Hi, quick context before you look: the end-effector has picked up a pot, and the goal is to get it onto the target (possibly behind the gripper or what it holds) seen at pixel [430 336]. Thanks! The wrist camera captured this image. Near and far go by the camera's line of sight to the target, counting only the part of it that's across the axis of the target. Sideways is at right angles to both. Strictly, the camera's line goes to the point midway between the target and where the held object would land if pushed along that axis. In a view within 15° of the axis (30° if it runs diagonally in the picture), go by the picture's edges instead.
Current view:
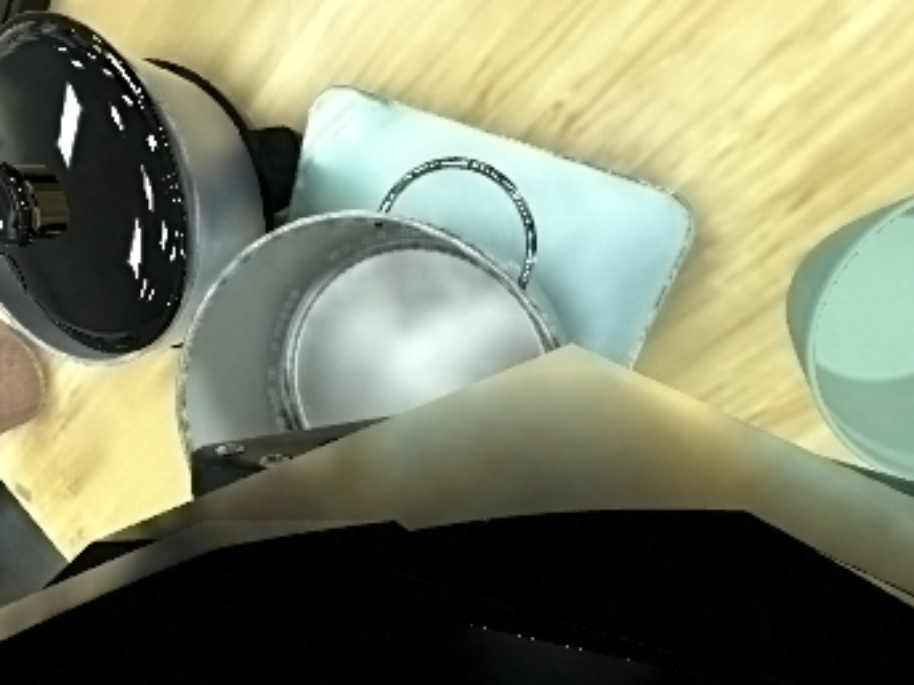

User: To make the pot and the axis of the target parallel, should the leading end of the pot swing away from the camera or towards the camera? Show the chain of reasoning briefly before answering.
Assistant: Leading end at (415, 385)
30 mm back along its center line: (391, 408)
If it were straight, that would be at (383, 407)
The difference has a component of 6.5 px towards the camera
At about 2.73 px/mm, that's 6.5 / 2.73 = 2.4 mm
Its tail end leans asin(2.4 / 30) = 5° that way, so its leading end points away from the camera
Answer: towards

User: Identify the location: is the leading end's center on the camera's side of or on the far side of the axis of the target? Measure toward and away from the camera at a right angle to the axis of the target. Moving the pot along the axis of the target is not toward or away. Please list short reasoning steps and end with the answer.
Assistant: Leading end at (415, 385), target at (430, 336)
Gap along the axis ≈ 20.5 mm
Pushed straight on, it lands at (433, 373)
Its miss has a component of 16.0 px away from the camera
Scale that way ≈ 2.35 px/mm
Offset = 16.0 / 2.35 = 6.8 mm
Answer: far side

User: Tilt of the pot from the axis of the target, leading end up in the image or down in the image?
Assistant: up

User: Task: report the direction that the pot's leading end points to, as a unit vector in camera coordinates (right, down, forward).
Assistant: [0.25, -0.29, 0.92]

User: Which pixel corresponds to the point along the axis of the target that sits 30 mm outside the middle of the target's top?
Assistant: (402, 350)

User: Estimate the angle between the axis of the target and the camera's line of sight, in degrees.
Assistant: 22
